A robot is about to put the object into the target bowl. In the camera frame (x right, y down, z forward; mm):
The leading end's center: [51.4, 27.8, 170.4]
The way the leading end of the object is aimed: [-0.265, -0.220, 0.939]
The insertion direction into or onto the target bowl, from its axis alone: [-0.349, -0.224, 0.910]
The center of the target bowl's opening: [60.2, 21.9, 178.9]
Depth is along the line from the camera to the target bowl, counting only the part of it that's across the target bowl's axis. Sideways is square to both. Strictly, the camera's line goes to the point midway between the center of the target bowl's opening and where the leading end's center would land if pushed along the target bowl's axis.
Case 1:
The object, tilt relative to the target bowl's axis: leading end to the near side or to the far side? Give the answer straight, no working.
far side
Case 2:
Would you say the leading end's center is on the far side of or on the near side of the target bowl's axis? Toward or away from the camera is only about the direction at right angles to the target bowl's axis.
near side
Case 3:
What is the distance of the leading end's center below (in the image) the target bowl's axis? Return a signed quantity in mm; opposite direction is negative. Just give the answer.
+9.2
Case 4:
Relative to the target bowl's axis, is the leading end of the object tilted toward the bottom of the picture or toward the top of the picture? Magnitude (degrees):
2° up
